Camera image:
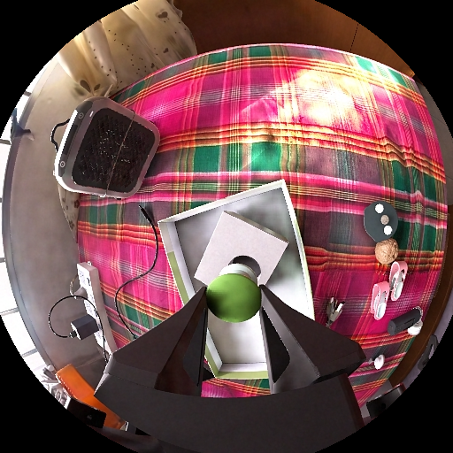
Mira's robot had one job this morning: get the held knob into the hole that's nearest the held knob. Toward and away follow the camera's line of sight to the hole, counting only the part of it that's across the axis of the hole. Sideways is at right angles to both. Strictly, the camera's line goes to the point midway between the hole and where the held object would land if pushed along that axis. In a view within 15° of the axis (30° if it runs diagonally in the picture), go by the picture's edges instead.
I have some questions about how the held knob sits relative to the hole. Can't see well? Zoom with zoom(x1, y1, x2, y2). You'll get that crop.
zoom(200, 230, 300, 330)
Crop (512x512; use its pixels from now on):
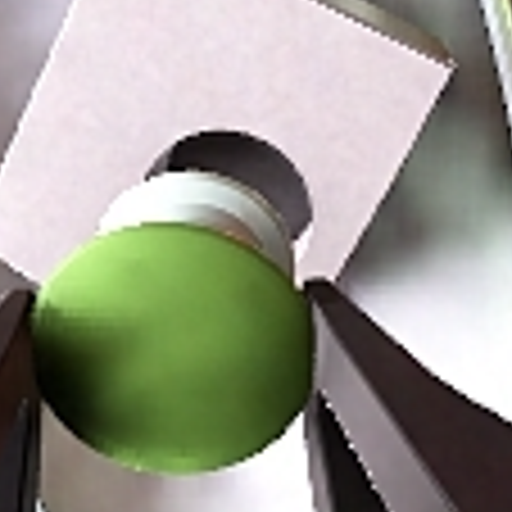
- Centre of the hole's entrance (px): [224, 215]
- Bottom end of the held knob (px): [193, 265]
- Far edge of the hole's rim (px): [182, 282]
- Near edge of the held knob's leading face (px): [243, 182]
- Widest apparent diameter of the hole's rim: 175 px
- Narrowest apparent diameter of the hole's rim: 163 px
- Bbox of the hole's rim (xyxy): [139, 129, 312, 295]
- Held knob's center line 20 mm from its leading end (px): [179, 323]
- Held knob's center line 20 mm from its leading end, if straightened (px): [159, 319]
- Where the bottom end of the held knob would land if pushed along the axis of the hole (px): [230, 205]
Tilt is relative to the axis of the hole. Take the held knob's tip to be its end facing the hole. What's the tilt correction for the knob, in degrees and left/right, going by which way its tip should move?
7° right
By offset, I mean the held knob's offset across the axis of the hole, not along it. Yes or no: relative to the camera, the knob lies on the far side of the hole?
No
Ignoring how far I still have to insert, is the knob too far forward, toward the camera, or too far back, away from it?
It's too far forward.
